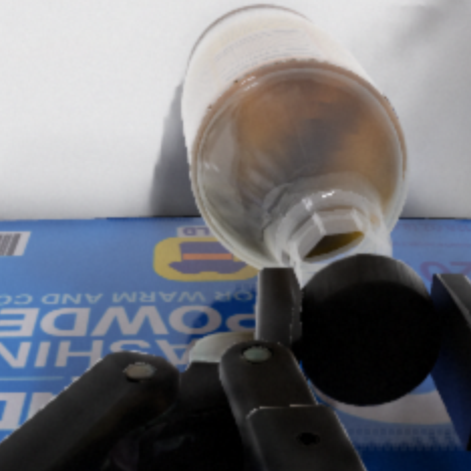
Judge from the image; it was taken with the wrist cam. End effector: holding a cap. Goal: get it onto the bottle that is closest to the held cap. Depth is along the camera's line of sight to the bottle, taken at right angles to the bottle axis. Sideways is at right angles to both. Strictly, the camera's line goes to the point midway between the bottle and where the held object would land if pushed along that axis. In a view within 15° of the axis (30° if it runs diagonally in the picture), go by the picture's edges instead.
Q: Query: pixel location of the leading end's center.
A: (362, 317)
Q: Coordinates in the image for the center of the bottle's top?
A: (344, 272)
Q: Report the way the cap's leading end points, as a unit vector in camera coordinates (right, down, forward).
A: [0.01, -0.42, 0.91]
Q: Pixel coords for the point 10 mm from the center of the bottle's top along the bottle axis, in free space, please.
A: (352, 293)
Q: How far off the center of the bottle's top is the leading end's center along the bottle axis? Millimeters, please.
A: 19.8 mm
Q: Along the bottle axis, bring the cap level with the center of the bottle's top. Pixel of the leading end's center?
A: (345, 273)
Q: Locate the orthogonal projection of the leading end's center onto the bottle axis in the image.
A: (361, 316)
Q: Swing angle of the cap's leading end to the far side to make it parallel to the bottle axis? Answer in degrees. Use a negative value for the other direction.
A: -5
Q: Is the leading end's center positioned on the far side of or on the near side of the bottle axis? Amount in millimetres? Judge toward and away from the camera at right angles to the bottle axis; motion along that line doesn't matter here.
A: far side, 0.3 mm
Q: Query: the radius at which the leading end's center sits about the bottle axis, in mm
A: 0.3 mm
